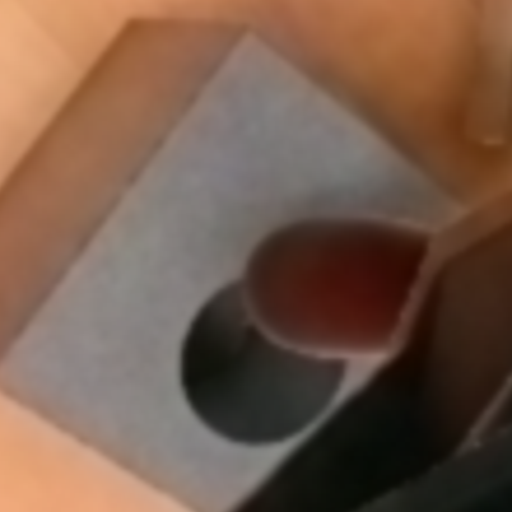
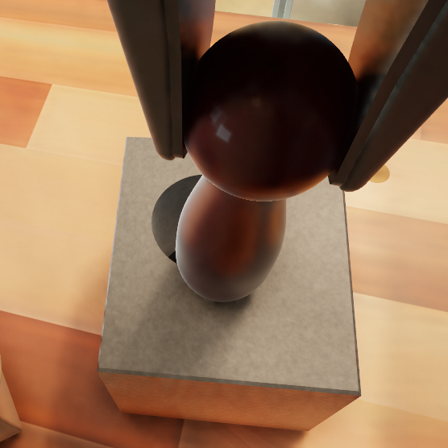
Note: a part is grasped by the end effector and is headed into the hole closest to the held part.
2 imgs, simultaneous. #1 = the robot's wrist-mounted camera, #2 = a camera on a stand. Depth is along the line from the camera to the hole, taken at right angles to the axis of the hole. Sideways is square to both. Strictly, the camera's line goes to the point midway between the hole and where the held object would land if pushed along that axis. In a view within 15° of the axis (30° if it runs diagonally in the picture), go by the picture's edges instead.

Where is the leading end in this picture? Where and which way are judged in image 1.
x=296, y=285
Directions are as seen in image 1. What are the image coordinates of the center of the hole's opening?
x=266, y=359
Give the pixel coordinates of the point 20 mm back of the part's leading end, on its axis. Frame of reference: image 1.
x=367, y=287
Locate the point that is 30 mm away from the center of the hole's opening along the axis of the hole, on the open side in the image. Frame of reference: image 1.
x=356, y=404
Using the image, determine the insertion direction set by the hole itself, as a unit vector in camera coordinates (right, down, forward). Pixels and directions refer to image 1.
[-0.54, -0.12, 0.83]
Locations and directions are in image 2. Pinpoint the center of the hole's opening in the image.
x=206, y=221
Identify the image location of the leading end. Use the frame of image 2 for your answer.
x=220, y=262
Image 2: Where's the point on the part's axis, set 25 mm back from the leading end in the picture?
x=231, y=226
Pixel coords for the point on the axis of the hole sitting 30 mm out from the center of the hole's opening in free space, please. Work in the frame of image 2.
x=212, y=143
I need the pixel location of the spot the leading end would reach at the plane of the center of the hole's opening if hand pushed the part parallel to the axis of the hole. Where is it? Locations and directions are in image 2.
x=219, y=265
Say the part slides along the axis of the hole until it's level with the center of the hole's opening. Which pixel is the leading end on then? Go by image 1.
x=292, y=283
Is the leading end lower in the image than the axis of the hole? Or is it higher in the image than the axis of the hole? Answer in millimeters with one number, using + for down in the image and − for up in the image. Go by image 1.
-11
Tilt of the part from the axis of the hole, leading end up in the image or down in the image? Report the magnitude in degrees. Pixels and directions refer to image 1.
9° down
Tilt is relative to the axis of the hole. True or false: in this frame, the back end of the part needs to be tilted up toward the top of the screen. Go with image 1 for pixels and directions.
False
